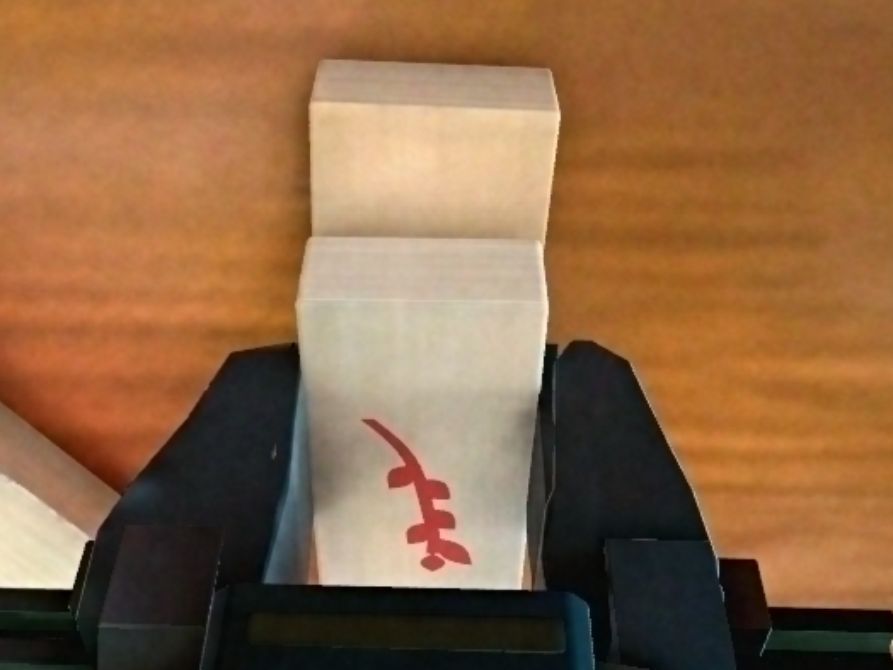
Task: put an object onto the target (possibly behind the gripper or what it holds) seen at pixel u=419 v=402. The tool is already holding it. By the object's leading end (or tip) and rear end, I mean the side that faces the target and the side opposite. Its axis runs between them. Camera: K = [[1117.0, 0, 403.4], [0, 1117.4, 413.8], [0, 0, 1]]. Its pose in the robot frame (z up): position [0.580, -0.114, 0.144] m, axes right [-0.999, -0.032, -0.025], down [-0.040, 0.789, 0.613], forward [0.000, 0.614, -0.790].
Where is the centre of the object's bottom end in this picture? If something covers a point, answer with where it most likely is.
[422, 417]
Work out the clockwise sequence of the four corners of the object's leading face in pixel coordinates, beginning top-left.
[306, 234], [541, 237], [513, 561], [330, 557]
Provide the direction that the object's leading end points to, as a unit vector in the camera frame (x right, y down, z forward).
[0.03, -0.66, 0.75]
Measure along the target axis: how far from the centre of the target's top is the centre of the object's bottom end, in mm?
4.0 mm
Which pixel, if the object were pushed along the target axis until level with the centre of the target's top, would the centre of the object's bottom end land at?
[422, 400]
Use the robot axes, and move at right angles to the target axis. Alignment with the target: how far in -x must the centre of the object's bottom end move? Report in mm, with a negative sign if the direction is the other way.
-0.4
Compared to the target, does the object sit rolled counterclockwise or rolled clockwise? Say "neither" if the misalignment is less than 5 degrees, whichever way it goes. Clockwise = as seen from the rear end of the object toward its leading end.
neither
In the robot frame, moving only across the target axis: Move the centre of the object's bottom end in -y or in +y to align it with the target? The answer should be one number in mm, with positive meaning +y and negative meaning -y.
+0.3
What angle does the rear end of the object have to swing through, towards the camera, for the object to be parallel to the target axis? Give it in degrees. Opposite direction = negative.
+3
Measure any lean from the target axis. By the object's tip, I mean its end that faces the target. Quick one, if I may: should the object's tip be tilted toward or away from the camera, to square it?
Away
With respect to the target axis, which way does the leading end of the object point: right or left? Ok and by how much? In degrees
0 degrees
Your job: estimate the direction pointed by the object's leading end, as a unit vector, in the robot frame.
[-0.01, -0.06, -1.00]
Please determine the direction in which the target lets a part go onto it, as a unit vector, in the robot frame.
[0.00, 0.00, -1.00]
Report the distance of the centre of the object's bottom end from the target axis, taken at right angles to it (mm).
0.5 mm
